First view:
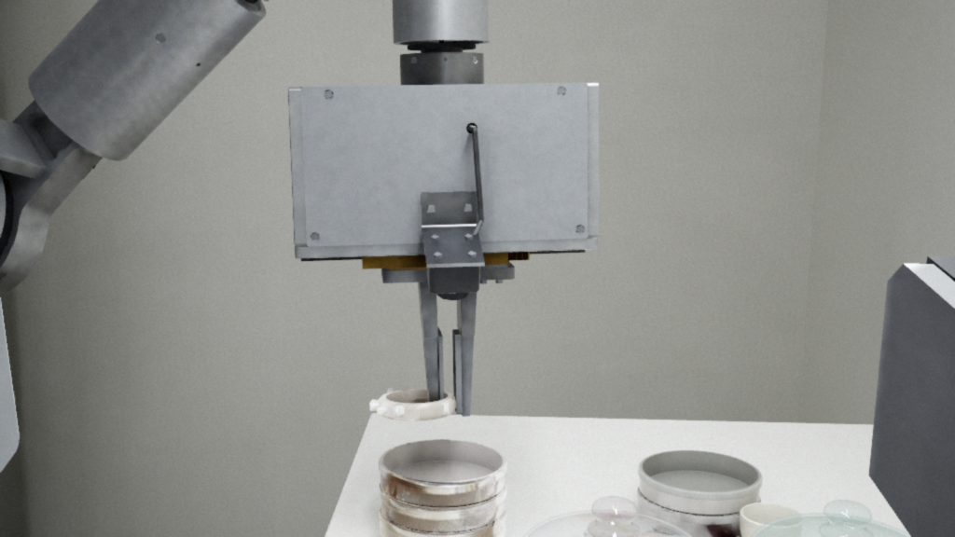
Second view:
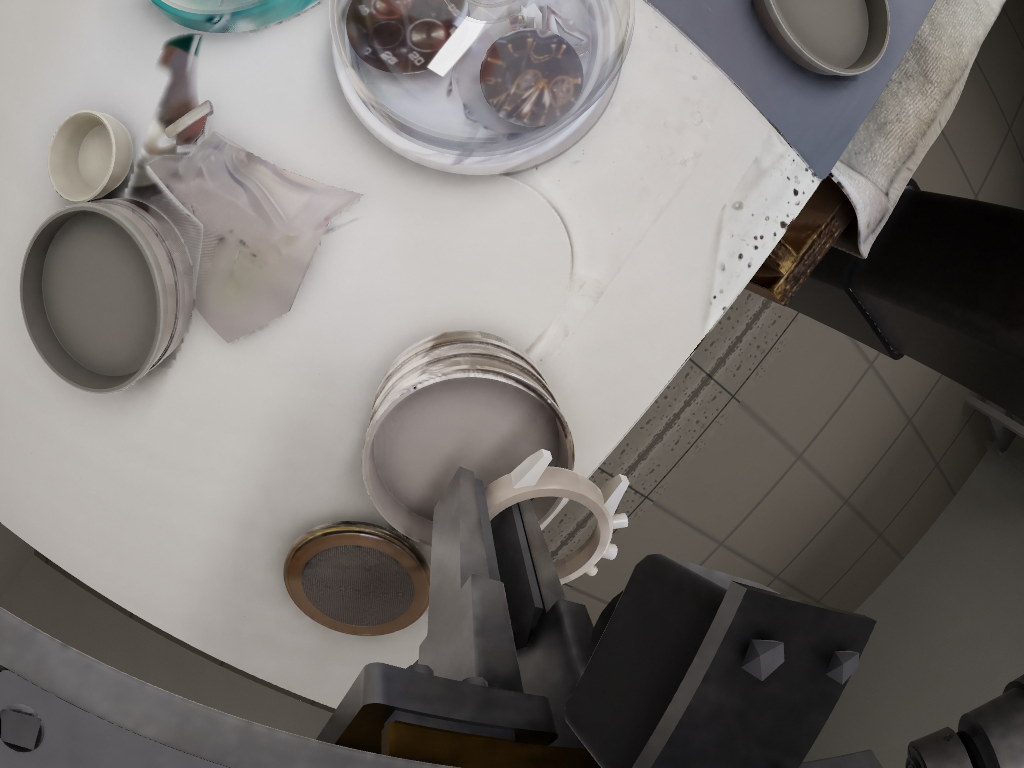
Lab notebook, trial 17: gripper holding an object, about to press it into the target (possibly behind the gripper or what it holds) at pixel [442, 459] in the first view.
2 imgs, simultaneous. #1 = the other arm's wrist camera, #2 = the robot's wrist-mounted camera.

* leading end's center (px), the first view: (417, 413)
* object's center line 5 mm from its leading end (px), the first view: (417, 403)
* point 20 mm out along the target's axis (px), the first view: (443, 423)
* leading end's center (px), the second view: (535, 521)
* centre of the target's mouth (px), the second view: (469, 470)
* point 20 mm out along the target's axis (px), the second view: (473, 507)
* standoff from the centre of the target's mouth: 29 mm
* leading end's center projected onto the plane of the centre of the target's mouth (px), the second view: (520, 468)
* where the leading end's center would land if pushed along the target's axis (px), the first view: (416, 465)

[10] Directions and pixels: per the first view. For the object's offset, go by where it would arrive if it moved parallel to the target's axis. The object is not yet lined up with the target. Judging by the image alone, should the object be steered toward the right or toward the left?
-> Toward the right

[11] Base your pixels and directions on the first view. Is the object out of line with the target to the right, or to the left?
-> left

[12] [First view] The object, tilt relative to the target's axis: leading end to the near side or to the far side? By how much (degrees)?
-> near side, 4°

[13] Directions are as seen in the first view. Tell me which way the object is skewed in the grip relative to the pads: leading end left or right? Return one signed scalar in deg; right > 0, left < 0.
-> 0

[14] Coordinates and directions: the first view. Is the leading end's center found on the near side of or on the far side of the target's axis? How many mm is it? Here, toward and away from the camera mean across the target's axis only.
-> near side, 9 mm

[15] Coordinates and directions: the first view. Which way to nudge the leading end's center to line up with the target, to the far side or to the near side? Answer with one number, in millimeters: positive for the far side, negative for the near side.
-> 9

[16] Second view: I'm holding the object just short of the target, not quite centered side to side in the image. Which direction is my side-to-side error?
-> Rightward.
